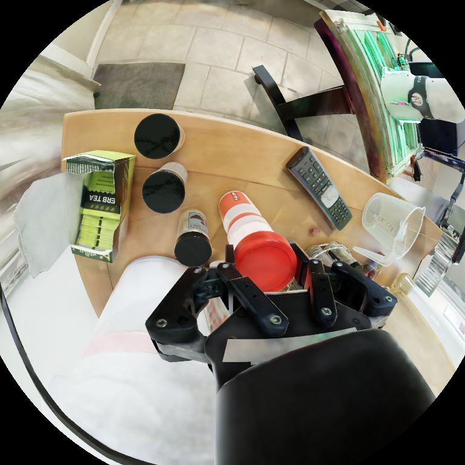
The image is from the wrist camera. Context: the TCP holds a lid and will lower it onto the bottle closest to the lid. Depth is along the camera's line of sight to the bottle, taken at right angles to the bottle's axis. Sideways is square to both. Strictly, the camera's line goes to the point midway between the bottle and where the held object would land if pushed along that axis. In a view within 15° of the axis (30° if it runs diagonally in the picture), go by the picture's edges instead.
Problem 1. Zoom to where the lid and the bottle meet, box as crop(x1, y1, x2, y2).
crop(200, 210, 300, 310)
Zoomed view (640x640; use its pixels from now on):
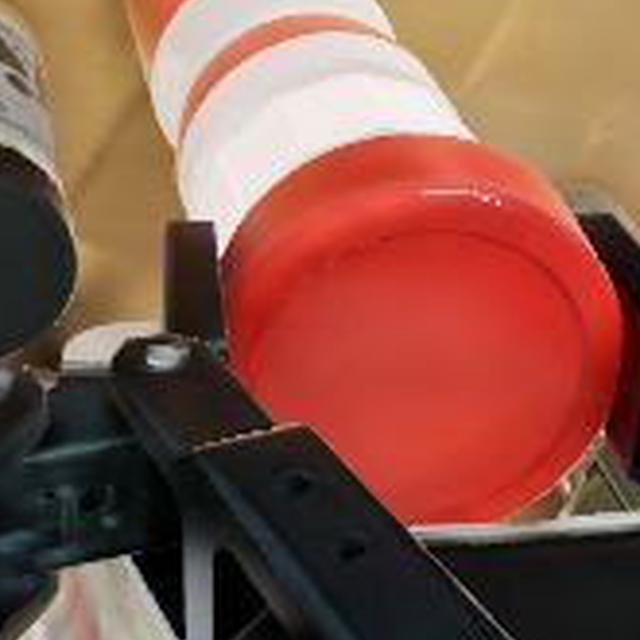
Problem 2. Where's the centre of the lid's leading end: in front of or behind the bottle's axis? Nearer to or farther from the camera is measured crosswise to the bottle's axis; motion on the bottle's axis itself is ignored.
in front
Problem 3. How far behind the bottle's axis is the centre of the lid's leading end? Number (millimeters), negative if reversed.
-1.9
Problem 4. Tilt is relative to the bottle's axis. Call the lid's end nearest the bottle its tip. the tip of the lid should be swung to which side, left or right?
left
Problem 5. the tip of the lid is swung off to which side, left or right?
right
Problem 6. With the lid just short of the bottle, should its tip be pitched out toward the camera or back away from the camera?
Out toward the camera
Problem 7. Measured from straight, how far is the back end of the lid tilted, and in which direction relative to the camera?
13°, toward the camera
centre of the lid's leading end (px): [403, 313]
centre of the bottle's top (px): [370, 260]
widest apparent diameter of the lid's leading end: 385 px
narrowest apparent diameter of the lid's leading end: 331 px
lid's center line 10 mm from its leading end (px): [413, 348]
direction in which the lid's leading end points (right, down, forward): [0.02, -0.34, 0.94]
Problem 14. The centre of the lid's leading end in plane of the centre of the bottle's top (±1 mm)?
no
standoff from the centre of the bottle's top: 16.2 mm
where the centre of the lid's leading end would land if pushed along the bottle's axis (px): [369, 250]
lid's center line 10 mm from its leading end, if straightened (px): [427, 357]
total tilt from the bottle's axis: 15 degrees
